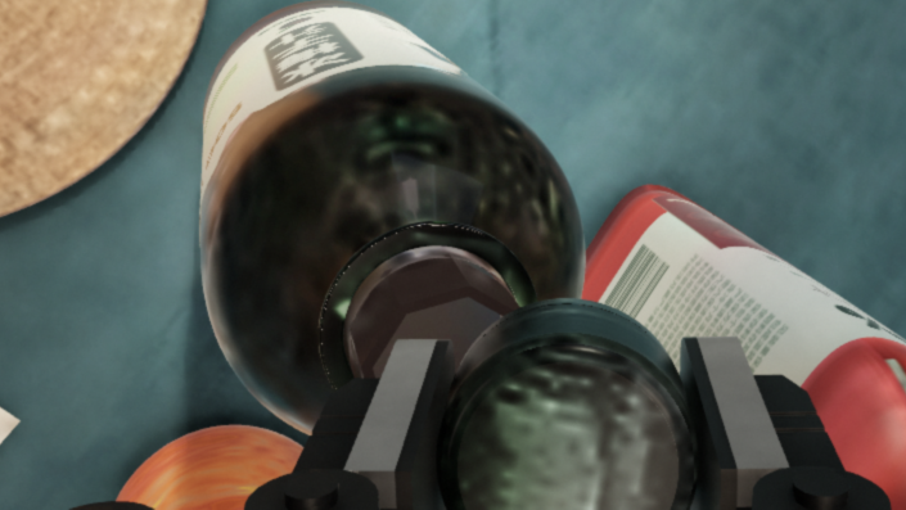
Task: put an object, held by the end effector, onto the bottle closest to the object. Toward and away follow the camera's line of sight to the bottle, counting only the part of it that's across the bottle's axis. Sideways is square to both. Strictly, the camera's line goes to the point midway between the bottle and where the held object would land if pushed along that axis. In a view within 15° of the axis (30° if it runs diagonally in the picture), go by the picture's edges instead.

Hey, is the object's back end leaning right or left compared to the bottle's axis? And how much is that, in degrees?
Left, 11 degrees
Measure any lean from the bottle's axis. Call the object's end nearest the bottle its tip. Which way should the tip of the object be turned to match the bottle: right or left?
Left
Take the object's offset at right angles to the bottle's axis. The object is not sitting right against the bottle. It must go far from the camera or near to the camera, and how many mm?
Near to the camera, by 7.2 mm.
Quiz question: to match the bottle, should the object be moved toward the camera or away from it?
Toward it
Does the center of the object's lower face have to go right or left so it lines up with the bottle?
Left
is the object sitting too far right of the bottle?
yes
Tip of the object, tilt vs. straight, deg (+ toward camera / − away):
-12°
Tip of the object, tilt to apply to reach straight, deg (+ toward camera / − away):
12°
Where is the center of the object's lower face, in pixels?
[566, 412]
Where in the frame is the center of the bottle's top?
[453, 375]
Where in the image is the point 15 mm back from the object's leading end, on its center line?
[567, 456]
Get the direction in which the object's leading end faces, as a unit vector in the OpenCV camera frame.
[0.02, -0.11, 0.99]
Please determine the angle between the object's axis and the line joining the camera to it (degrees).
19 degrees
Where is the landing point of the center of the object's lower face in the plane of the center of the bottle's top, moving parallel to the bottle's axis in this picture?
[543, 378]
